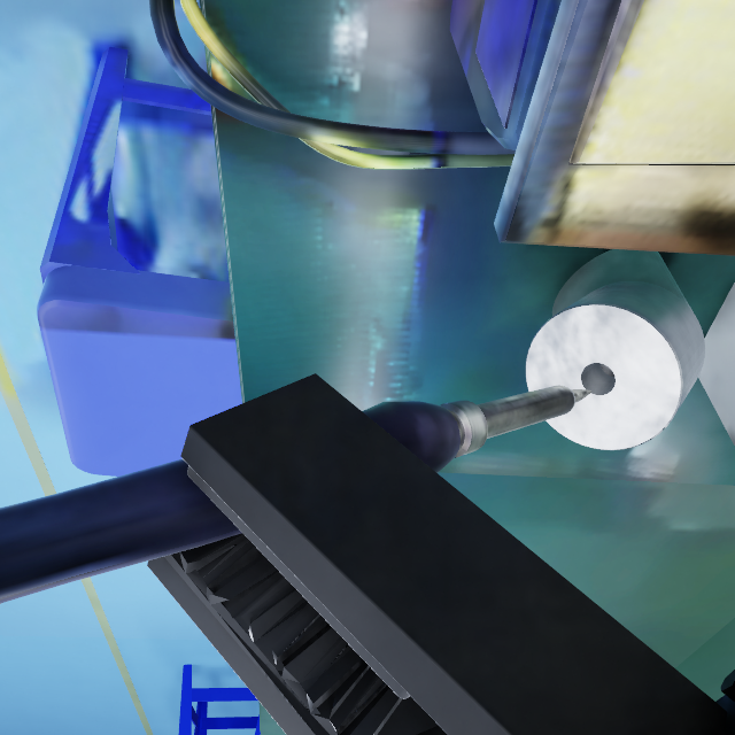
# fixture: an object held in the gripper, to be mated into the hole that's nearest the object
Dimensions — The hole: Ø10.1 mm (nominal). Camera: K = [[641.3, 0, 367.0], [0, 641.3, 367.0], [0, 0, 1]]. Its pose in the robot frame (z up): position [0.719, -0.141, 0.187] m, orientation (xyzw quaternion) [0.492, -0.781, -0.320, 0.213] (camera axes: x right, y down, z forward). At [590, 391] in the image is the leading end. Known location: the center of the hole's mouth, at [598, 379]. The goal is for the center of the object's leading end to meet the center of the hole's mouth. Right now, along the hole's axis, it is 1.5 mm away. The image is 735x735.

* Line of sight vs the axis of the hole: 24.1°
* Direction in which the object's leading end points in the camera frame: [0.73, -0.11, 0.68]
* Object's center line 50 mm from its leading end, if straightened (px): [525, 456]
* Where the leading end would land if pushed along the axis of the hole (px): [591, 390]

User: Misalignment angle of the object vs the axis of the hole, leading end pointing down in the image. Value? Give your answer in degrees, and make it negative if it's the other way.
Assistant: 7.3

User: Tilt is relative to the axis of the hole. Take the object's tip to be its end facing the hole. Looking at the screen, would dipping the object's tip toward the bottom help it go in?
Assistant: No

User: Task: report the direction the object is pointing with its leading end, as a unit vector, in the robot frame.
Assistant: [-0.68, -0.50, -0.54]

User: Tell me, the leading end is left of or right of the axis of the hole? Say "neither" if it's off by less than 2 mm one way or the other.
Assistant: neither

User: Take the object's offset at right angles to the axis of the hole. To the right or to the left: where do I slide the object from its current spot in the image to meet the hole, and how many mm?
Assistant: To the right, 1.4 mm

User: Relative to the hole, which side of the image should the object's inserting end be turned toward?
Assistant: Left

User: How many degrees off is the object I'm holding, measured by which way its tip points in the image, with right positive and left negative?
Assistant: 12.0°

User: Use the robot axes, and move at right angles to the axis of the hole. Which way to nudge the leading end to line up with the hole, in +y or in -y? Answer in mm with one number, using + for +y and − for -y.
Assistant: -2.7

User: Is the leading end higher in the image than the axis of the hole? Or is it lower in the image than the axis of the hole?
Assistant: Lower

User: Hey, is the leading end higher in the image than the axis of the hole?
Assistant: No

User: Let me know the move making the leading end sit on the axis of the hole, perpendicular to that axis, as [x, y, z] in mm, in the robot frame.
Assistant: [3.0, -2.7, -0.9]
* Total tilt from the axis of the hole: 14.1°
